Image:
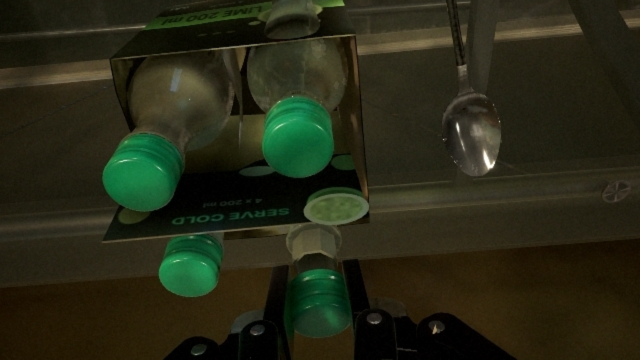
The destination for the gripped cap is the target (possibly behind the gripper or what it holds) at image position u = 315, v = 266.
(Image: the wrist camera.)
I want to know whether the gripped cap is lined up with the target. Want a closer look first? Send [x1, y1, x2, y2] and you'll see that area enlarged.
[260, 230, 380, 350]
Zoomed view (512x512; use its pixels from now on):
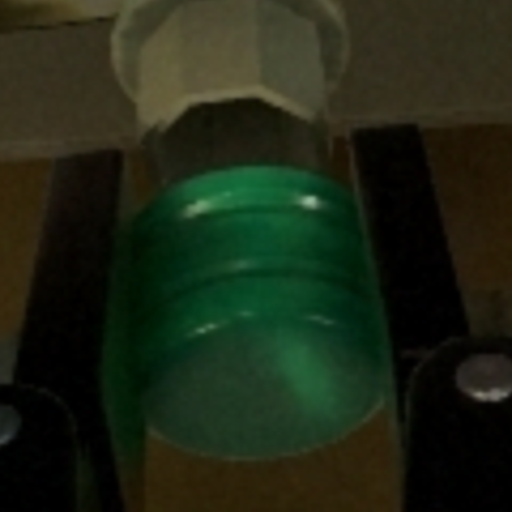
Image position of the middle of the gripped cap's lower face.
[248, 241]
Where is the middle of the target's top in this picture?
[235, 156]
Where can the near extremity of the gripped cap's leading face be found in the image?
[245, 161]
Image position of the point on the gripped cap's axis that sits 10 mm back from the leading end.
[255, 329]
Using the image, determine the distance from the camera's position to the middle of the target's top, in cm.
19.0 cm
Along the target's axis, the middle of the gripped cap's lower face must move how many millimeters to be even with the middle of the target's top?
8.2 mm
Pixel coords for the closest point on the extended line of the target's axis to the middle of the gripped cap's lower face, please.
[238, 218]
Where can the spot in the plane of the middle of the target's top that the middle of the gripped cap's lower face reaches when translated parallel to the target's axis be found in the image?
[245, 179]
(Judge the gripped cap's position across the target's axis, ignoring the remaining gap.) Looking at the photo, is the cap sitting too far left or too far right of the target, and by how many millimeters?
Too far right, 0.9 mm
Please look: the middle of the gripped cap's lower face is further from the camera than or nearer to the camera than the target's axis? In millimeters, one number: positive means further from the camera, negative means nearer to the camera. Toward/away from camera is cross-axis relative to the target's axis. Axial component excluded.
3.4
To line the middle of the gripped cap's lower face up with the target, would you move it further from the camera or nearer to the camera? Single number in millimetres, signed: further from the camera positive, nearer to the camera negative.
-3.4
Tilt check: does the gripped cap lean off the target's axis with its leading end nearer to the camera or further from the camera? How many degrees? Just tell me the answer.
6° nearer
